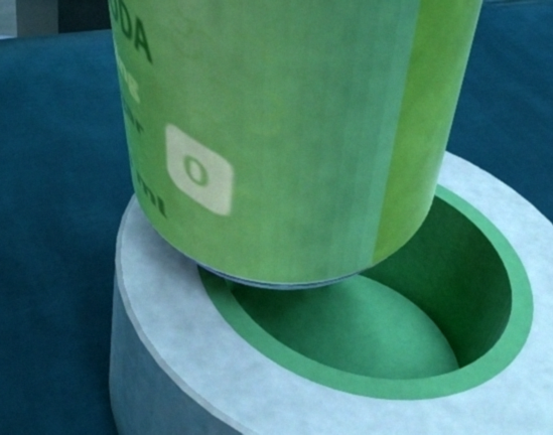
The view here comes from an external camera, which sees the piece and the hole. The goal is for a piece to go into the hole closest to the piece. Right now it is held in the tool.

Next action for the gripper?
Tilt the piece's top 5.8 deg to the right and 8.2 deg further from the camera, pivoting on its leading end. Move the piece 19.0 mm to the right and 4.7 mm nearer to the camera. Then push it straight in.
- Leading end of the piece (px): [283, 190]
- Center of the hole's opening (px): [366, 259]
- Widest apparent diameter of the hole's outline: 302 px
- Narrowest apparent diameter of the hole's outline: 199 px
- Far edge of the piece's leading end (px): [308, 109]
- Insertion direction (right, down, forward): [-0.18, 0.75, 0.64]
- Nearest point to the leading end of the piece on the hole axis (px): [375, 231]
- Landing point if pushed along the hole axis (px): [277, 218]
